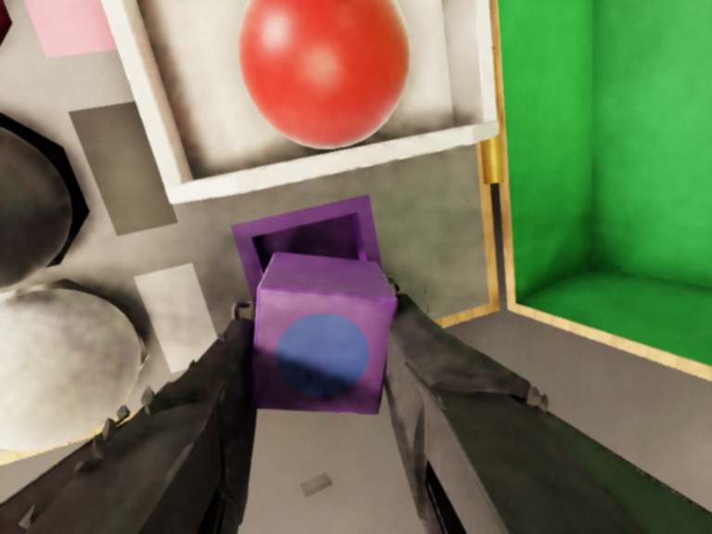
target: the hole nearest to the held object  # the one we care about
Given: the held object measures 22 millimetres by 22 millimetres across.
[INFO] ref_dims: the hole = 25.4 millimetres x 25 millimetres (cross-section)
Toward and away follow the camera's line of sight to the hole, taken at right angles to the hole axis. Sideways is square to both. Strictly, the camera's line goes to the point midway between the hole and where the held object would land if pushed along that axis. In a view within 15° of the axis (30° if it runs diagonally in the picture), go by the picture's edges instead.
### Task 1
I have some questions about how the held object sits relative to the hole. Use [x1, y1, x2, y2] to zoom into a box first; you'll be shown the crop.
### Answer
[160, 160, 420, 420]
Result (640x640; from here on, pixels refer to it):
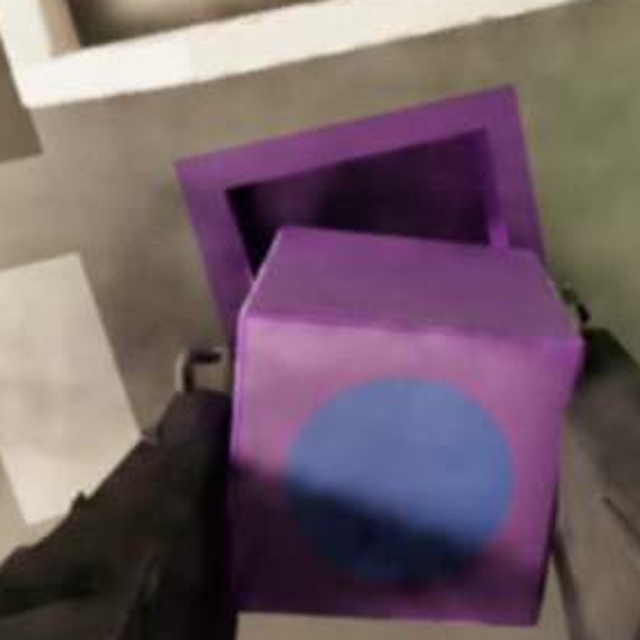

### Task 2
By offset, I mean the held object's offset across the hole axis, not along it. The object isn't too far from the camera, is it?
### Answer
Yes, it is.

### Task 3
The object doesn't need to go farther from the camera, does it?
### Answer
No, it doesn't.

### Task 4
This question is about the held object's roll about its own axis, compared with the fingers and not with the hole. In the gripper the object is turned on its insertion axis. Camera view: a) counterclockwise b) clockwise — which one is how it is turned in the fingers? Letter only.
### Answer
b

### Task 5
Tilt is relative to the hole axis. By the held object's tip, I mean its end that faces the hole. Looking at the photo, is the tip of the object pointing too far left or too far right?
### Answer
It's pointing too far right.

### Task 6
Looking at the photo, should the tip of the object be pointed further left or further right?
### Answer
It should be pointed further left.

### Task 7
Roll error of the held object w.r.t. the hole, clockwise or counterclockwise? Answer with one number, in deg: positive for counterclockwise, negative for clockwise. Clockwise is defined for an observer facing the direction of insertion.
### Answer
-17.3

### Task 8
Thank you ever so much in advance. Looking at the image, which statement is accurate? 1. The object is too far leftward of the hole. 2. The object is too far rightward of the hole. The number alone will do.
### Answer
1

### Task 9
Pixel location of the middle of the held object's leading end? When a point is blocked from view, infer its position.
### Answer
(397, 356)

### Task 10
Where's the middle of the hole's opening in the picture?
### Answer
(387, 283)

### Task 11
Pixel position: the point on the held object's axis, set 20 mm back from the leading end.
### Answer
(399, 467)

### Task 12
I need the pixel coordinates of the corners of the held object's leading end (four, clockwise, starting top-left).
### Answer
(280, 223), (538, 249), (503, 476), (262, 459)

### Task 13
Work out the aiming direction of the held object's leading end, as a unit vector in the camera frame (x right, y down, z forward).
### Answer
[-0.09, -0.28, 0.96]

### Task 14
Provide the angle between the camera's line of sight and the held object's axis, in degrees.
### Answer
21.9°

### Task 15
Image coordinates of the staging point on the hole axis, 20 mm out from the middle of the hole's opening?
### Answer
(428, 355)

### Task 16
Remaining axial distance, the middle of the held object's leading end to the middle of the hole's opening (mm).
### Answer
9.6 mm

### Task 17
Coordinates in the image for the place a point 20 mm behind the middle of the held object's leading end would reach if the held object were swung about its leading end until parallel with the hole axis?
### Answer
(447, 459)

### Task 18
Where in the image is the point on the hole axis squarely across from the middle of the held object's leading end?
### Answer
(404, 313)

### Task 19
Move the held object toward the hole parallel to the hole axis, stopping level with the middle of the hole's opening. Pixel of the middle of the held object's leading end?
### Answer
(380, 322)

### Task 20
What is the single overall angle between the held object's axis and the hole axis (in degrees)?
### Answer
9.5°
